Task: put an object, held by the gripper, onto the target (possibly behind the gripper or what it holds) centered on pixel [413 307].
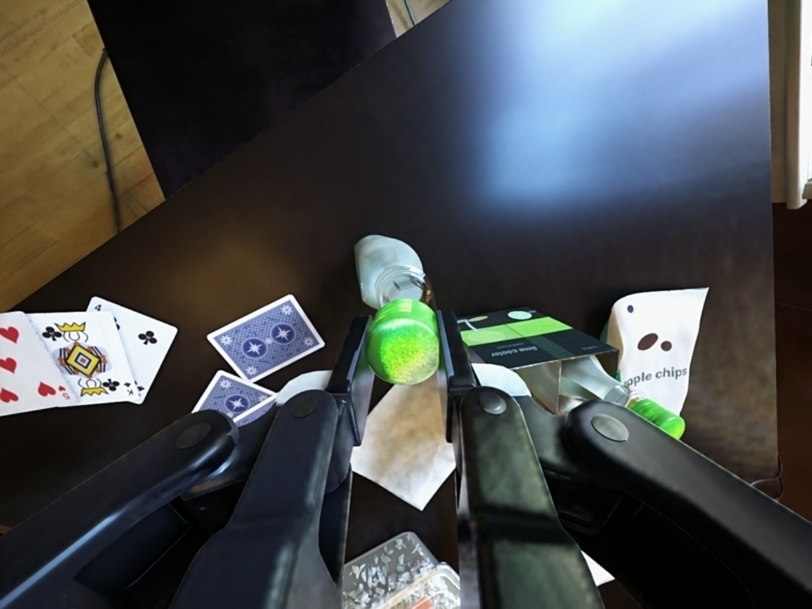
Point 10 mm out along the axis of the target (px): [419, 315]
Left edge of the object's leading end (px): [372, 328]
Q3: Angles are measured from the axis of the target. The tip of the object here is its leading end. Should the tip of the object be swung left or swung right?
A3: It should be swung left.
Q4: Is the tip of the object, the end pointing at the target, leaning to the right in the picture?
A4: Yes
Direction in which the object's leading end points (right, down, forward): [0.05, -0.36, 0.93]
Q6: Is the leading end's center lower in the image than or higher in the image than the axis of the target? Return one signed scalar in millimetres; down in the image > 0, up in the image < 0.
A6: 7
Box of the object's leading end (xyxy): [372, 298, 439, 358]
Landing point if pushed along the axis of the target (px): [402, 323]
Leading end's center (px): [405, 329]
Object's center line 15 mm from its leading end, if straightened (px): [415, 347]
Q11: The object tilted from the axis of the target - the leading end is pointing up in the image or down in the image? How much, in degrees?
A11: Up, 3.9°
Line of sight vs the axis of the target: 22.3°
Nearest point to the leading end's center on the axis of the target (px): [416, 312]
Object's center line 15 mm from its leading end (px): [403, 350]
